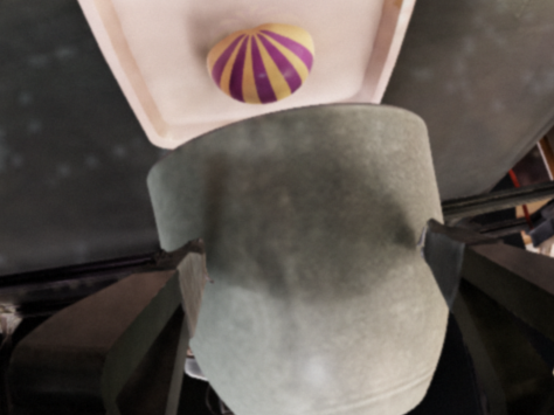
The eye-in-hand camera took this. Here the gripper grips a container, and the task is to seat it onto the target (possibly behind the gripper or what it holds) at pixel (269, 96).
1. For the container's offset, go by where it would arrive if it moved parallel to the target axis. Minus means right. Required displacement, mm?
3.3 mm
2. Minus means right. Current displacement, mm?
-3.3 mm
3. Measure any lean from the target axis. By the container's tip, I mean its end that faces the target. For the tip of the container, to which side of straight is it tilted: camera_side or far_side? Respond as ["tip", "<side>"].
["tip", "camera_side"]
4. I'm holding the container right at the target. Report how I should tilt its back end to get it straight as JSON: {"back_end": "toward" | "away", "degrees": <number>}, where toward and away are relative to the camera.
{"back_end": "toward", "degrees": 9}
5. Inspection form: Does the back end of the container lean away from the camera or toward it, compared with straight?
The back end leans 9° away from the camera.
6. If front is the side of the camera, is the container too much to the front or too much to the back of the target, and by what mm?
Too much to the front, 8.9 mm.
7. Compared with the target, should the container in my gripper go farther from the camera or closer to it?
It should go farther from the camera.
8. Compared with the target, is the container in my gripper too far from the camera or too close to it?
It's too close to the camera.
